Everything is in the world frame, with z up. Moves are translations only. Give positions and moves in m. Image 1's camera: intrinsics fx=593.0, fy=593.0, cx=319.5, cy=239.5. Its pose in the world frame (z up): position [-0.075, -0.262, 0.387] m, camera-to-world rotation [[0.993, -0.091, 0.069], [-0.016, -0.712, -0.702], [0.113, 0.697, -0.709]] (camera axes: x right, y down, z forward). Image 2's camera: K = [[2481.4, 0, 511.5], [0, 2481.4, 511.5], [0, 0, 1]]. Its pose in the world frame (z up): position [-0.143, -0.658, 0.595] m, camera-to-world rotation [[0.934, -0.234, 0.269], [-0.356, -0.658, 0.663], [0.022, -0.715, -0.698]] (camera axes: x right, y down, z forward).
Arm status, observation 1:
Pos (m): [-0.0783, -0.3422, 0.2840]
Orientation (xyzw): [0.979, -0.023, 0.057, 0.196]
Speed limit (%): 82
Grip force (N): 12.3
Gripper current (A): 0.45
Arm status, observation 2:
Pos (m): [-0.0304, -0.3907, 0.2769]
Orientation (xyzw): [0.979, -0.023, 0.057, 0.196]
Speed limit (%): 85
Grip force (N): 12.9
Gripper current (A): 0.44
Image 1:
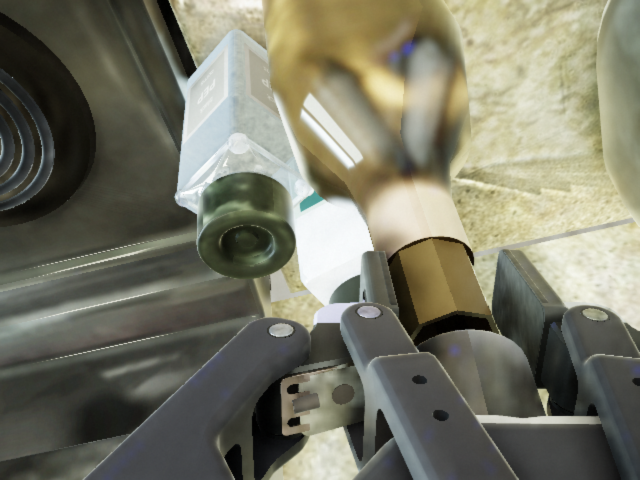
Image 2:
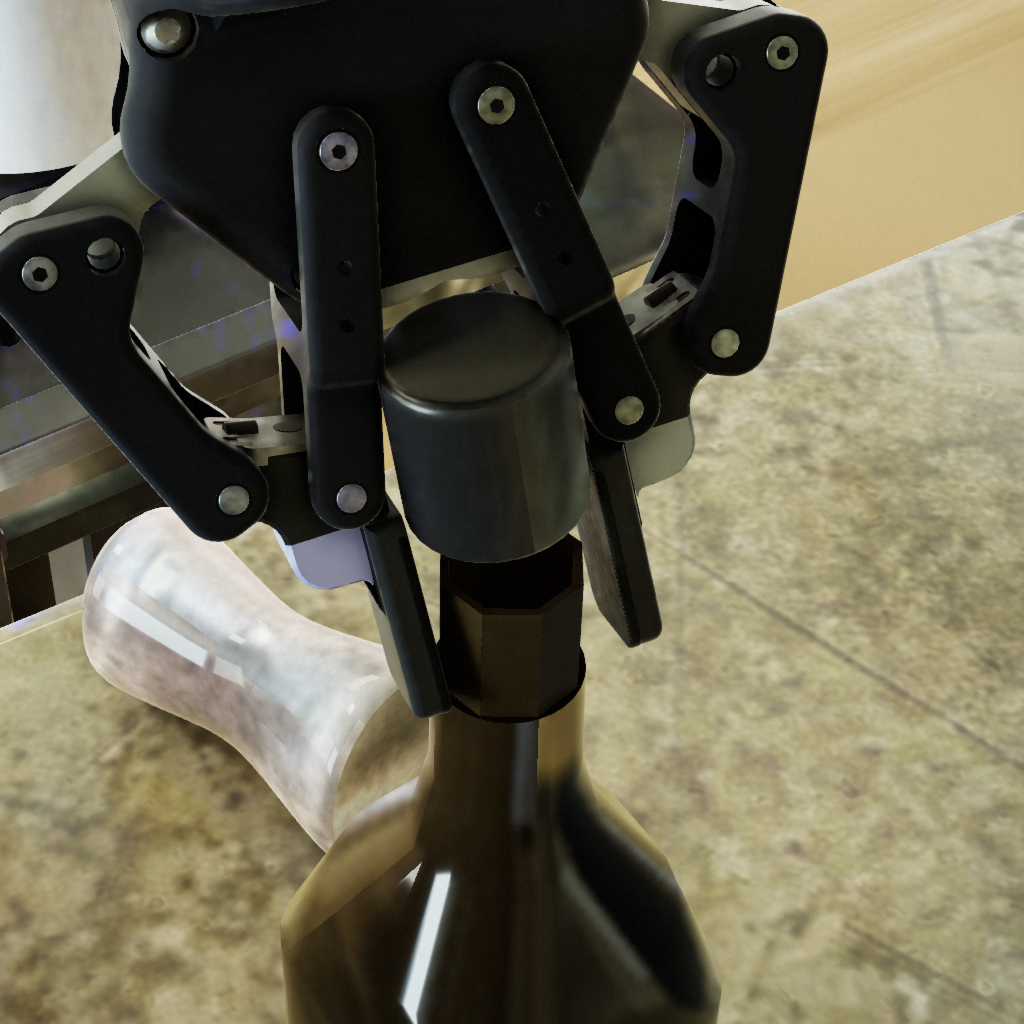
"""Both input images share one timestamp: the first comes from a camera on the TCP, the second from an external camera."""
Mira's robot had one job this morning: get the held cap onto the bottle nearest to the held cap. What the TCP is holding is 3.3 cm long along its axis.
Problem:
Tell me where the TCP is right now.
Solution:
[-0.0304, -0.3907, 0.2769]

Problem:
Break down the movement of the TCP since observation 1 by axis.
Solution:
[0.0479, -0.0485, -0.0071]

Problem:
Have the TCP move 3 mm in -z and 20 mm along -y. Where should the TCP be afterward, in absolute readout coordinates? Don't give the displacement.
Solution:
[-0.0304, -0.4107, 0.2739]
